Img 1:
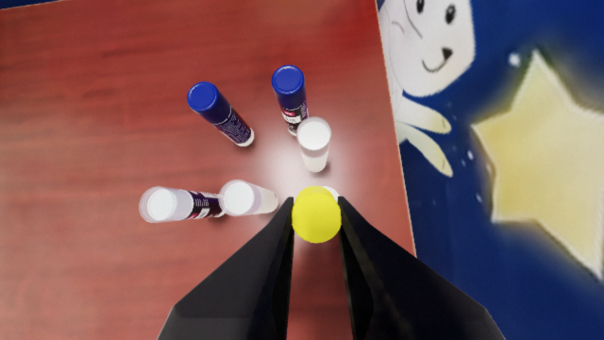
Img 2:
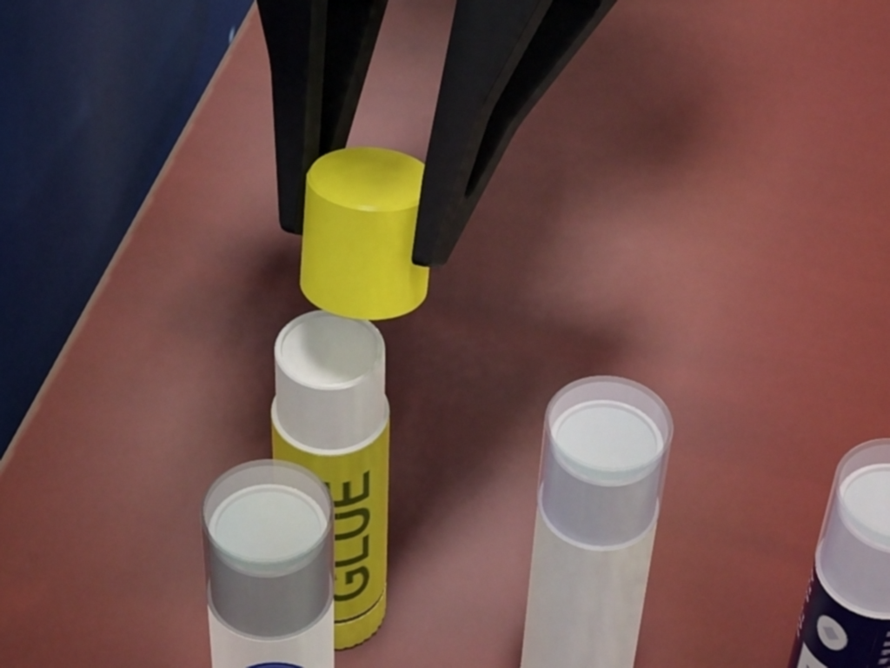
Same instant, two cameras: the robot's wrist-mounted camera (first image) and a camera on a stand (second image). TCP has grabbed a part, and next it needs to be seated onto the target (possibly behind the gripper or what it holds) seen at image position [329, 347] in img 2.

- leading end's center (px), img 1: (315, 206)
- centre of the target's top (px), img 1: (324, 202)
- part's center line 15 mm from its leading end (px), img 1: (315, 213)
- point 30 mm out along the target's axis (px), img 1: (326, 201)
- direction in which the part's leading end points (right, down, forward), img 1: [0.04, -0.08, 1.00]
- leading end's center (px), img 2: (363, 286)
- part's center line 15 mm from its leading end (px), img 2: (368, 220)
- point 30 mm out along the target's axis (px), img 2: (329, 241)
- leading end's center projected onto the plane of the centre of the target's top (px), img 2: (362, 347)
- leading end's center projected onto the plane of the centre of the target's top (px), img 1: (315, 206)

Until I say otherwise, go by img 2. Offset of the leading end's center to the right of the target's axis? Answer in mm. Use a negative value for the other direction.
7

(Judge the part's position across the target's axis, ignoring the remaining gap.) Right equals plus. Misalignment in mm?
7 mm

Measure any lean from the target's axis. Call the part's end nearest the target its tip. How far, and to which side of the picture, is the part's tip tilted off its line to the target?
3° to the left

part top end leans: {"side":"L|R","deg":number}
{"side":"R","deg":3}

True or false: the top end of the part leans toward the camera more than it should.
False

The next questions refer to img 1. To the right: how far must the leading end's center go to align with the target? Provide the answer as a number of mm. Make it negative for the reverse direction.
6

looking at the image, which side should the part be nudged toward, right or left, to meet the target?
right
